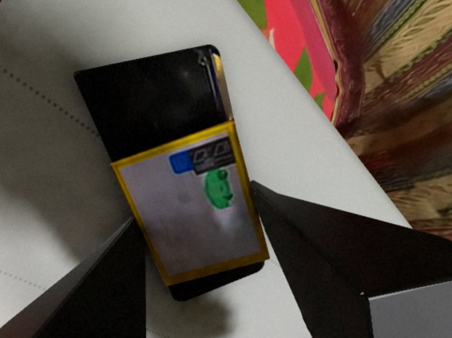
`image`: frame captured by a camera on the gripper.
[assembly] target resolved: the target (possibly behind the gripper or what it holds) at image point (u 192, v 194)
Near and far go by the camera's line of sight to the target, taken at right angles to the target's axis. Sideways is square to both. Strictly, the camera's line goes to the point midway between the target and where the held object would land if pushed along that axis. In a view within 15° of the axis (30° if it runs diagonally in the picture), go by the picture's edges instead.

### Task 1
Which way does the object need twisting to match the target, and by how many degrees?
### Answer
Clockwise, 2°
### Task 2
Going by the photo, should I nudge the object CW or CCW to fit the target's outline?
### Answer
Nudge it 2° CW.
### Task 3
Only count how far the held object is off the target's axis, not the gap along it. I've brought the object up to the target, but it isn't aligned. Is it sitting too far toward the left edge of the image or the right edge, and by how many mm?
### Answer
The left edge, 3.0 mm
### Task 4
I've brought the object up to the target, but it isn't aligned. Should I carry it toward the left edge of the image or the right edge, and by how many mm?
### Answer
The right edge, 3.0 mm
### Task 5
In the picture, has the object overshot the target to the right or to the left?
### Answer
It has overshot to the left.
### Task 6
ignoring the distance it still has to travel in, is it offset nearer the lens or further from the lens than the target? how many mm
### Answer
further from the lens, 4.6 mm
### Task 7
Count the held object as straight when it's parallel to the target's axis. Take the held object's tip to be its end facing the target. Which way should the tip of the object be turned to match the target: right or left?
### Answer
Left
